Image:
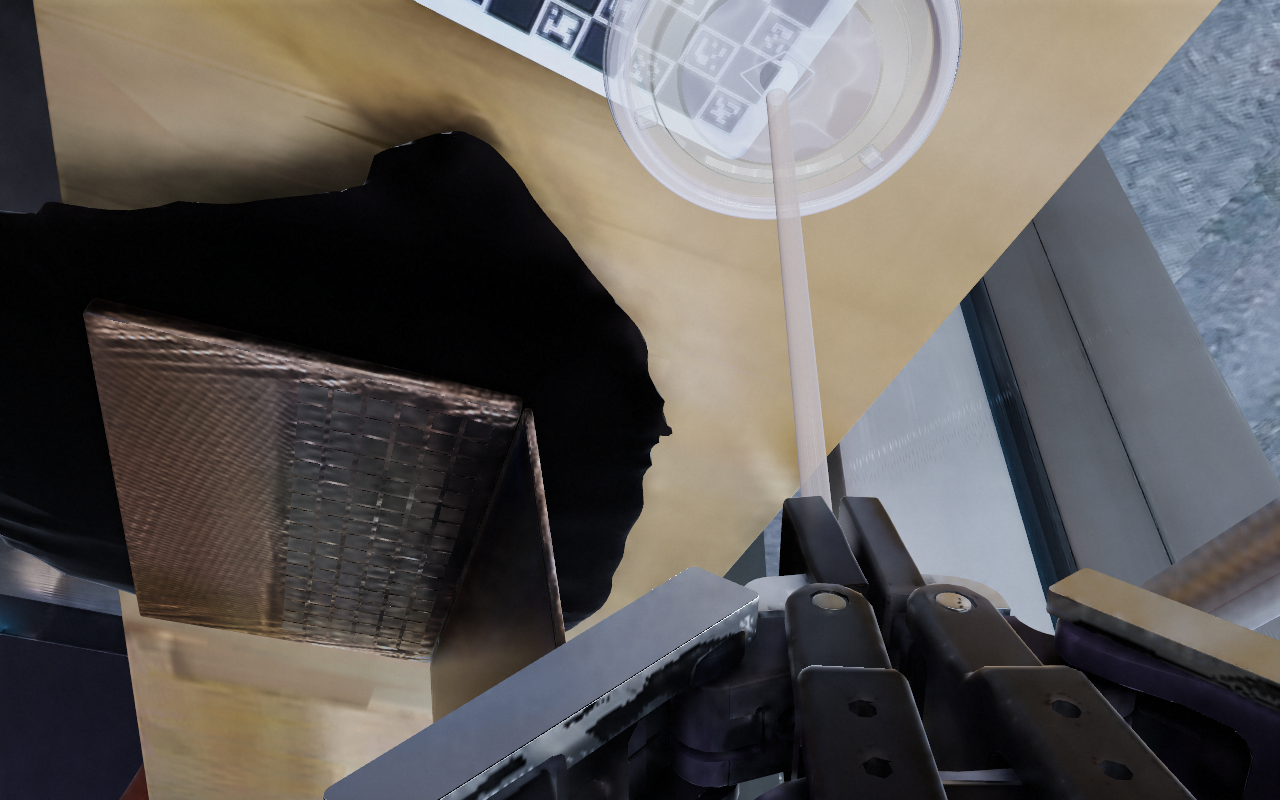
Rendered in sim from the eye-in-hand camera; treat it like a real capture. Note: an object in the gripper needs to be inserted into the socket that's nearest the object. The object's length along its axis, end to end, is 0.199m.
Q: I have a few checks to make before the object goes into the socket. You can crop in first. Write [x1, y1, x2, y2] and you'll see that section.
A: [670, 0, 880, 210]
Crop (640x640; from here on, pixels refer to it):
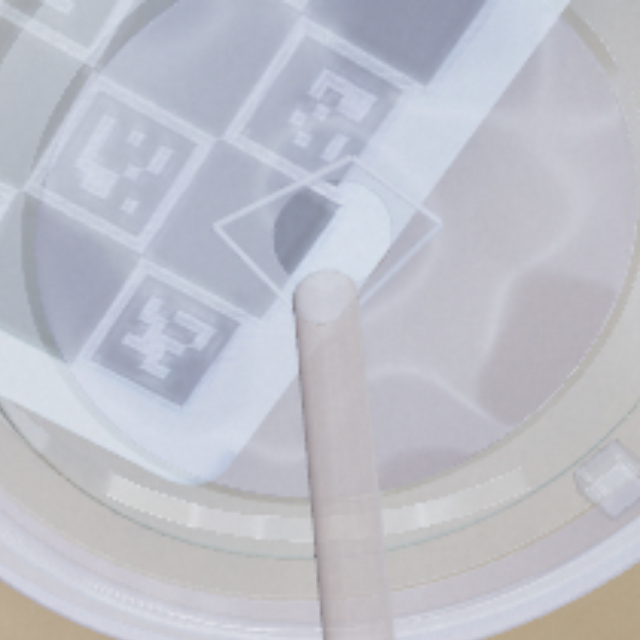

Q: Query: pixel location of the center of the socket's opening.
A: (320, 250)

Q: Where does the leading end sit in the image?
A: (324, 296)

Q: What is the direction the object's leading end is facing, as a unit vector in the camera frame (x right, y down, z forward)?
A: [0.02, -0.84, 0.55]

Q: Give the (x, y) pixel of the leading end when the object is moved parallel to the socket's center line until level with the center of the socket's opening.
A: (315, 221)

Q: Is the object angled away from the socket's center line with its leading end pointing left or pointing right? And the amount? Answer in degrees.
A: 1° right

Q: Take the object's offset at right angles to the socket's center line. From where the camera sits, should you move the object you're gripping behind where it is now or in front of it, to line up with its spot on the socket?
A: Behind

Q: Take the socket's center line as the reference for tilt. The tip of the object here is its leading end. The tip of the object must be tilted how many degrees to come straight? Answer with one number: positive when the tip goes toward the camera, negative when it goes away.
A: -8°

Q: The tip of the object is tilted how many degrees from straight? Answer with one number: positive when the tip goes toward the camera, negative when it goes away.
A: +8°

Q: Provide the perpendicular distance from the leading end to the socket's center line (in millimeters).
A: 3

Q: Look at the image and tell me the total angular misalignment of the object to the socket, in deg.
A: 9
